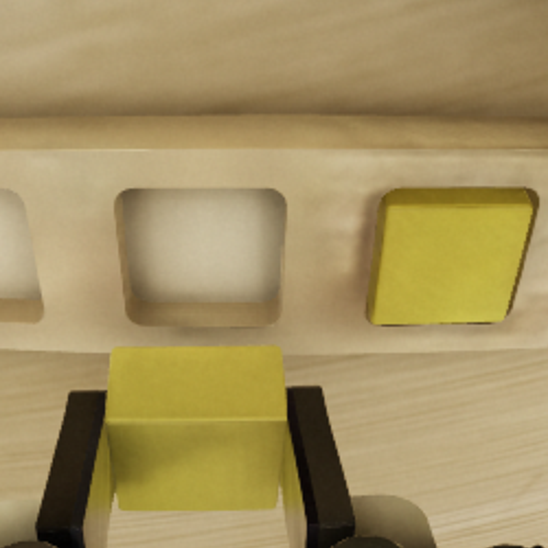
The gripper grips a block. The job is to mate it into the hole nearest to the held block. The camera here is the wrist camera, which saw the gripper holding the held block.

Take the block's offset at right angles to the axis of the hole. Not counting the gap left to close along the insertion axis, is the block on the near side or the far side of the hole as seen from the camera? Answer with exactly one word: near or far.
far
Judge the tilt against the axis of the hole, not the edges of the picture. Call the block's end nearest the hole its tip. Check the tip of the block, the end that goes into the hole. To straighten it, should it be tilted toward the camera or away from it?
Away from it
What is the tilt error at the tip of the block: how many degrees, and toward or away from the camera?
3.2° toward the camera
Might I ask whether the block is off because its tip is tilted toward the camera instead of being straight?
Yes
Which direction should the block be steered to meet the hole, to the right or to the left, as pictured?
It should be steered to the left.
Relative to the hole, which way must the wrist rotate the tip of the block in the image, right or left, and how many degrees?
Right, 3.4 degrees
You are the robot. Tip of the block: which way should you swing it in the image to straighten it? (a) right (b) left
a
